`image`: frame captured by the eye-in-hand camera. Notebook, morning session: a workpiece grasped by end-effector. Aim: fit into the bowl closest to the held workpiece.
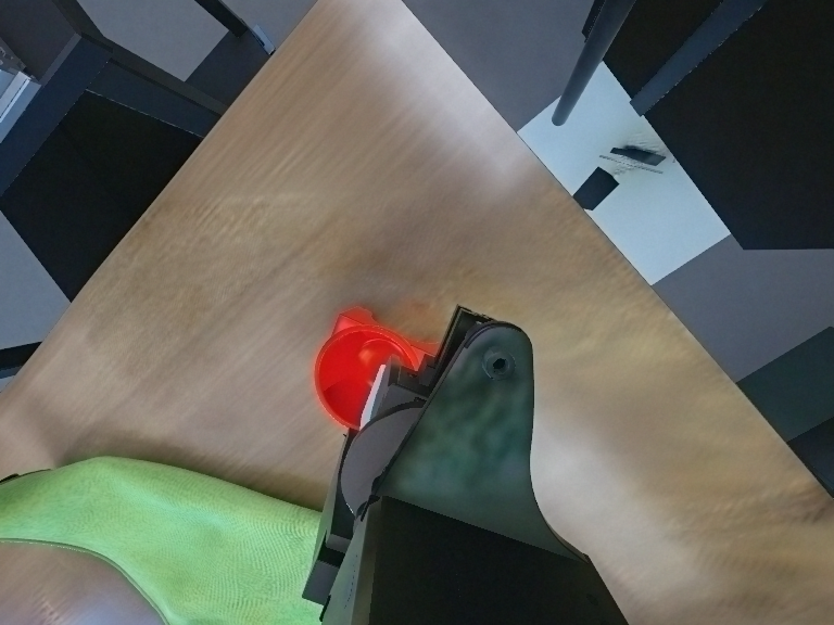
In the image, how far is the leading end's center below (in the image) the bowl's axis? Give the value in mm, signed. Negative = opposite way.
3.5
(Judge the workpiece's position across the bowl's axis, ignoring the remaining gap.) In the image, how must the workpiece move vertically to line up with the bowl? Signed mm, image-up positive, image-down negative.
+3.5 mm
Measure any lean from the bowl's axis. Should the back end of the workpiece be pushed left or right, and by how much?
Left, 16°
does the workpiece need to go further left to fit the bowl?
yes
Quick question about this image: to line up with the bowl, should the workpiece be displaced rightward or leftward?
It should be displaced leftward.
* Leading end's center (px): [400, 399]
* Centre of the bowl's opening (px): [366, 381]
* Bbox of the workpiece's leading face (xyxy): [361, 362, 439, 433]
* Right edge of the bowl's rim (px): [416, 384]
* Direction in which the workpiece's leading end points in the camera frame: [-0.09, -0.19, 0.98]
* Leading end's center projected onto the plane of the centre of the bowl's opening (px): [404, 391]
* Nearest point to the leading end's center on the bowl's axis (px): [359, 387]
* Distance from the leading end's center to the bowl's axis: 16.6 mm
